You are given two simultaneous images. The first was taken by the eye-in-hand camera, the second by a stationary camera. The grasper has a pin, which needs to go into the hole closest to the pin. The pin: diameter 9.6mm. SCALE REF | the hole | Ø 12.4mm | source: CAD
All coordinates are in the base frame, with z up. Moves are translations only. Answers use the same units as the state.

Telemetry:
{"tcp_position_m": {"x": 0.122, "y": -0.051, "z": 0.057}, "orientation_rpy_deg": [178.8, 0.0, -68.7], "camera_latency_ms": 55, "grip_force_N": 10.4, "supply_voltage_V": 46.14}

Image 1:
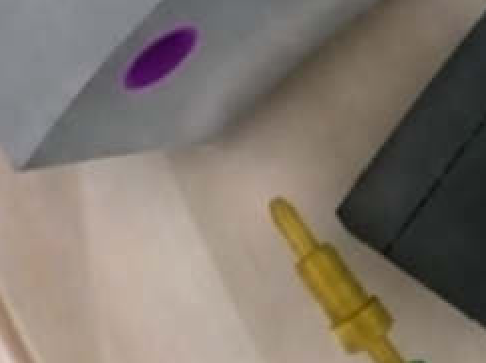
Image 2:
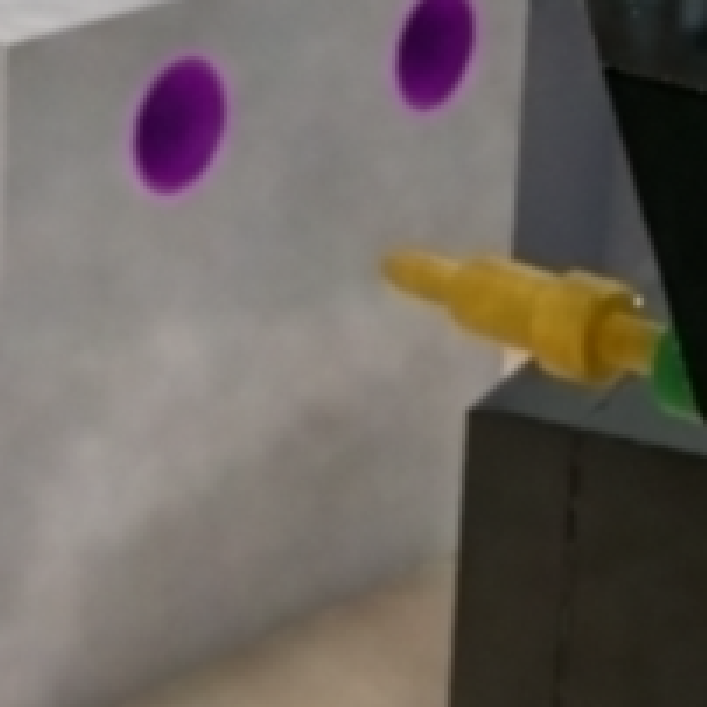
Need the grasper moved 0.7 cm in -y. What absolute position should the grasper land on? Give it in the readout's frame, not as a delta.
{"x": 0.122, "y": -0.058, "z": 0.057}
